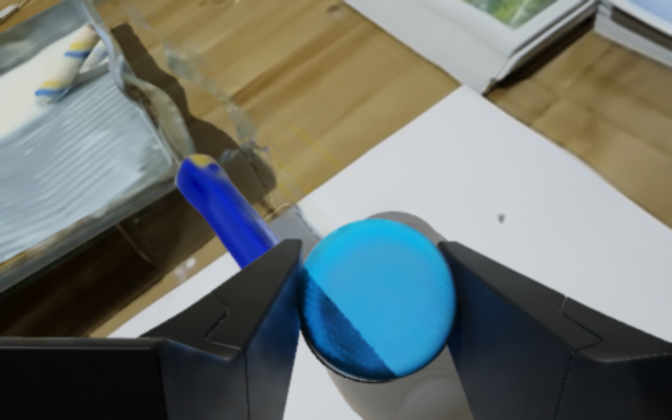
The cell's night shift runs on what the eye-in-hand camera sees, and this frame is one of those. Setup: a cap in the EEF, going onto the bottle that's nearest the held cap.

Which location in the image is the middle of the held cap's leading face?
x=369, y=306
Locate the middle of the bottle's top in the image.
x=390, y=255
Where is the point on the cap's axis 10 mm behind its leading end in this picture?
x=375, y=299
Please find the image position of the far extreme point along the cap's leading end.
x=352, y=237
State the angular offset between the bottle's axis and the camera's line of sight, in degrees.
27
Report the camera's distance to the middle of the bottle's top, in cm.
12.2 cm
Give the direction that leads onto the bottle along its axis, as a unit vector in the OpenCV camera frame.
[0.20, 0.52, 0.83]
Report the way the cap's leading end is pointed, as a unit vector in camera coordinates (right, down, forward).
[-0.05, 0.33, 0.94]
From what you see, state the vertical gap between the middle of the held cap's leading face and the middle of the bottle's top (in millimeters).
8.2
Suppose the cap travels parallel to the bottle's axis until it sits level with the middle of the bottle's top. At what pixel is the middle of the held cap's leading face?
x=374, y=319
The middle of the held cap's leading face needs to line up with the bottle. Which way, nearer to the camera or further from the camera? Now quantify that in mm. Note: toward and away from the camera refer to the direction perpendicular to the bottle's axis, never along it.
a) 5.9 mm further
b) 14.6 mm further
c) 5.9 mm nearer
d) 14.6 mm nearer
b
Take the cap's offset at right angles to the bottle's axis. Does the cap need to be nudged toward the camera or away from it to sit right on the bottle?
Away from it
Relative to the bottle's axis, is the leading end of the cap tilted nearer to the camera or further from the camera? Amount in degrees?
16° further
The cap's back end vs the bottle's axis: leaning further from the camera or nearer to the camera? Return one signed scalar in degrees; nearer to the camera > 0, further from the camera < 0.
+16
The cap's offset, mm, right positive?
-8.1 mm
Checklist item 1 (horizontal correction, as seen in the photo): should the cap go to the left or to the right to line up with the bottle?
Right
